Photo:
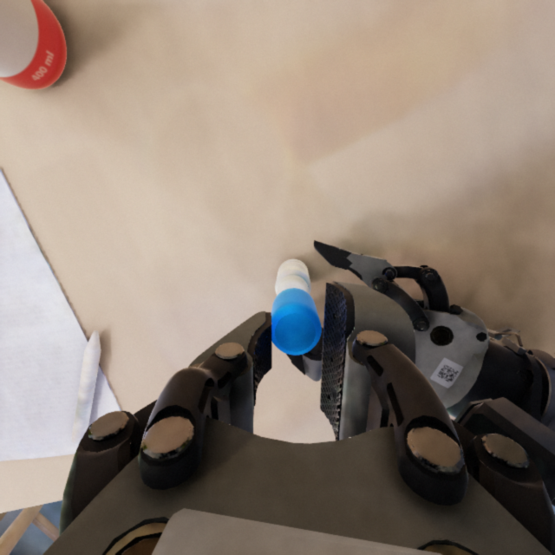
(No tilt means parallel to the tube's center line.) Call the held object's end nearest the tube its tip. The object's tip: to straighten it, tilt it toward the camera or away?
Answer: Toward, by 4°.
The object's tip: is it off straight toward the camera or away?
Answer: Away, by 4°.
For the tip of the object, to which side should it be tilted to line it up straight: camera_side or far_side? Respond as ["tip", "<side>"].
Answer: ["tip", "camera_side"]
